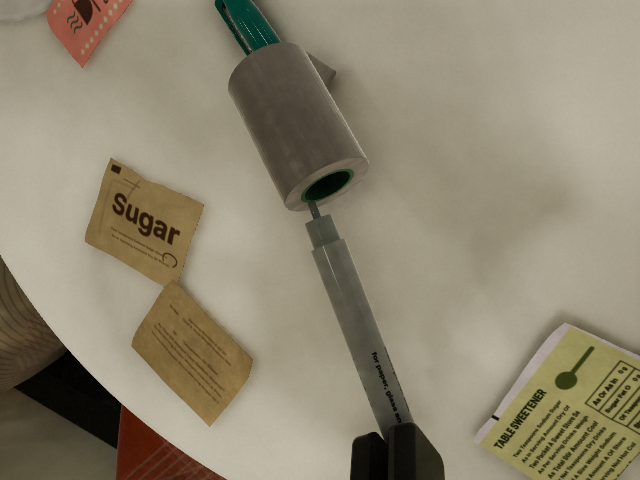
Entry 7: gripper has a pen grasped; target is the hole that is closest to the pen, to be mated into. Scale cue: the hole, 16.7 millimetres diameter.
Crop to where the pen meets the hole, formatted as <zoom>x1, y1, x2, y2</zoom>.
<zoom>190, 130, 380, 320</zoom>
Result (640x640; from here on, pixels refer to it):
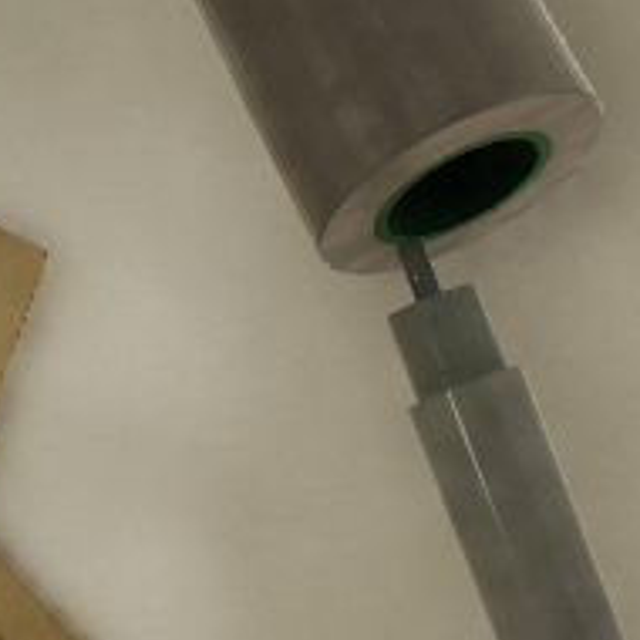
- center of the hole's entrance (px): (463,189)
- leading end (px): (406,237)
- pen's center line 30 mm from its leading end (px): (519,532)
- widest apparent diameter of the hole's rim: 171 px
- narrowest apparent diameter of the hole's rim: 62 px
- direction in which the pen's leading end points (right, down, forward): [-0.36, -0.93, 0.07]
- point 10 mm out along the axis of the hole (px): (509,276)
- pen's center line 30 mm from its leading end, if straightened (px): (549,514)
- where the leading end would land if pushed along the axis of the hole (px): (394,215)
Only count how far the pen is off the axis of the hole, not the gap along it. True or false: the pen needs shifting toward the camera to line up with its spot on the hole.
False
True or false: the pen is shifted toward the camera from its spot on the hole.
True
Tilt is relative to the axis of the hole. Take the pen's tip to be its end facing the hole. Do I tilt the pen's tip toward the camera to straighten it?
No.
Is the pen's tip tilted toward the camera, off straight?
Yes.
